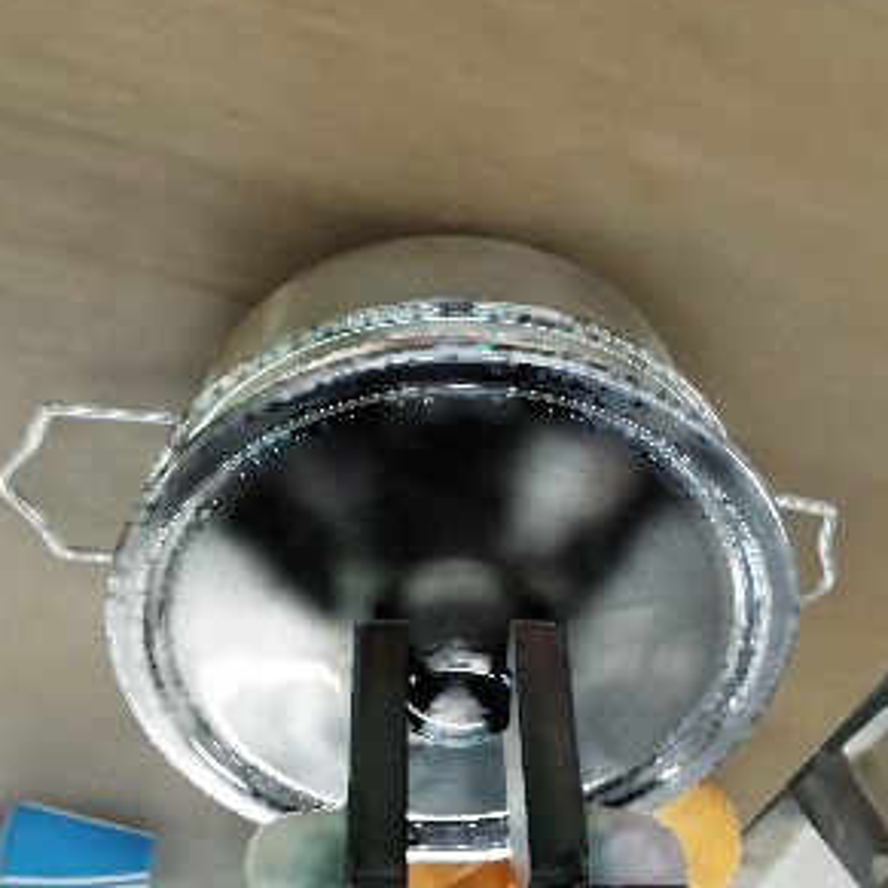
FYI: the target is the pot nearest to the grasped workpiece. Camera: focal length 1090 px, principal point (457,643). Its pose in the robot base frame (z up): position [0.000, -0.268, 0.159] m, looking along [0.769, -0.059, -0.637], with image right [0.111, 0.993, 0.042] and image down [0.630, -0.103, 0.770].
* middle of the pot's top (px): (448,562)
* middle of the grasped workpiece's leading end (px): (455,644)
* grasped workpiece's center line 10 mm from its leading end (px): (457,693)
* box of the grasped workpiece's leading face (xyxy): [154, 380, 749, 826]
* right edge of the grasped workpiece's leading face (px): (748,629)
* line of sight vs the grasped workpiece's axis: 43°
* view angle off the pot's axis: 46°
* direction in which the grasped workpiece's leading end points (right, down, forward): [-0.04, -0.68, 0.73]
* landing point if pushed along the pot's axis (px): (448,518)
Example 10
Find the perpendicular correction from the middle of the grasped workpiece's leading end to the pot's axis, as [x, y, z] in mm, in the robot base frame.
[10.2, -1.3, 0.0]
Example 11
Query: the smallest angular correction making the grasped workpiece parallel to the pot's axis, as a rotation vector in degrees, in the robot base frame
[1, 8, 0]
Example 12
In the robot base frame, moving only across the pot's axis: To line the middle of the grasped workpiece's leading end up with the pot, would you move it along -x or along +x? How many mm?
+x, 10 mm
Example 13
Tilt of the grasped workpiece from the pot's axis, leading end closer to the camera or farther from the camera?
farther
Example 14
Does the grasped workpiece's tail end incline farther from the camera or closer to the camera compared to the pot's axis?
closer
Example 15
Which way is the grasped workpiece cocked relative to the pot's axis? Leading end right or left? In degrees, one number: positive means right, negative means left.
0
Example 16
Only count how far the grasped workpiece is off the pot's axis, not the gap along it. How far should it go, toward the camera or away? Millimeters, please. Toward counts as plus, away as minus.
-10 mm
